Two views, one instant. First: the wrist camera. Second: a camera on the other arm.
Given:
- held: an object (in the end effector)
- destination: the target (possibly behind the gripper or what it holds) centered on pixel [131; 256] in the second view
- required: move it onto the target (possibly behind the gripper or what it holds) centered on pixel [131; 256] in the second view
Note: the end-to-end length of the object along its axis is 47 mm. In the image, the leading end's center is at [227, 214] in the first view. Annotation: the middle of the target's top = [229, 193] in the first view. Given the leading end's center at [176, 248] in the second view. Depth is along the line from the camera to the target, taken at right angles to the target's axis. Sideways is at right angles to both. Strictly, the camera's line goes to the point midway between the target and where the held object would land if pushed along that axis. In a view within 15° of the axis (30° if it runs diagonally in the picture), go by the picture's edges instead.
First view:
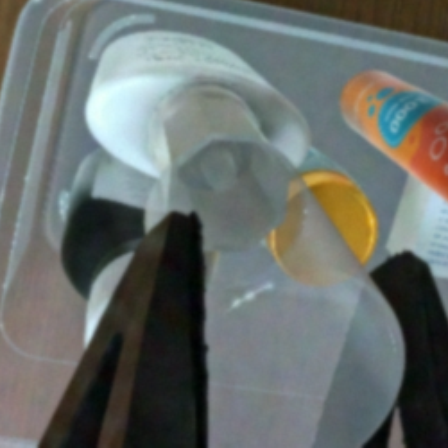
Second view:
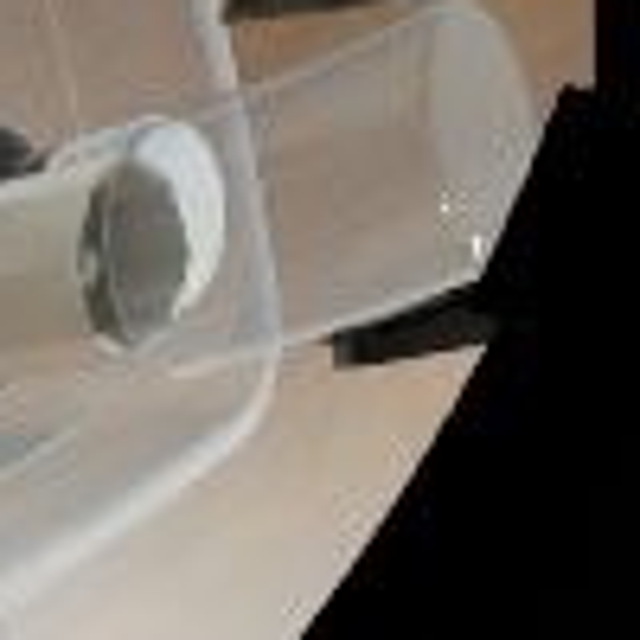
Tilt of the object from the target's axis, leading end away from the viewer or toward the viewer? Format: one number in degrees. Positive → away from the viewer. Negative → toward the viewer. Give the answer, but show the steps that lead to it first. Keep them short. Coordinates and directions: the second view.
If it were straight, the object would be seen about 52° from end-on
It's seen about 56° from end-on
Its back end leans 56 - 52 = 4° away from the viewer, so its leading end points toward the viewer
Answer: -4

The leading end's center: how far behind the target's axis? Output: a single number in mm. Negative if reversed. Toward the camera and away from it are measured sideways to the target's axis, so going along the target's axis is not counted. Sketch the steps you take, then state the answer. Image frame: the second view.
The second view: leading end at [176, 248], target at [131, 256]
The first view: leading end at [227, 214], target at [229, 193]
Let g be the gap along the axis, d the offset away from the second view's camera, and s the offset downward in the second view
s ≈ 0.2 mm
In the second view it looks 6.0 mm out along the axis: 0.77 g + 0.63 d = 6.0
In the first view it looks -1.9 mm across the axis (right is positive): -0.73 d - 0.68 s = -1.9
Solving: g = 5.8 mm, d = 2.4 mm
Answer: 2.4

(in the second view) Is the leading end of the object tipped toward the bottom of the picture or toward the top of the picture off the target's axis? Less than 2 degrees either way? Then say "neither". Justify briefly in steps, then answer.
Leading end at [176, 248]
30 mm back along its center line: [369, 176]
If it were straight, that would be at [365, 202]
The difference has a component of 24.5 px toward the top of the picture
At about 9.15 px/mm, that's 24.5 / 9.15 = 2.7 mm
Its back end leans asin(2.7 / 30) = 5° that way, so its leading end points toward the bottom of the picture
Answer: Down
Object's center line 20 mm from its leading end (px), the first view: [251, 270]
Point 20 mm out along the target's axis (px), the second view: [252, 229]
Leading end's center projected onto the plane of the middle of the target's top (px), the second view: [143, 255]
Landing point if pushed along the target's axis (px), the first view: [223, 203]
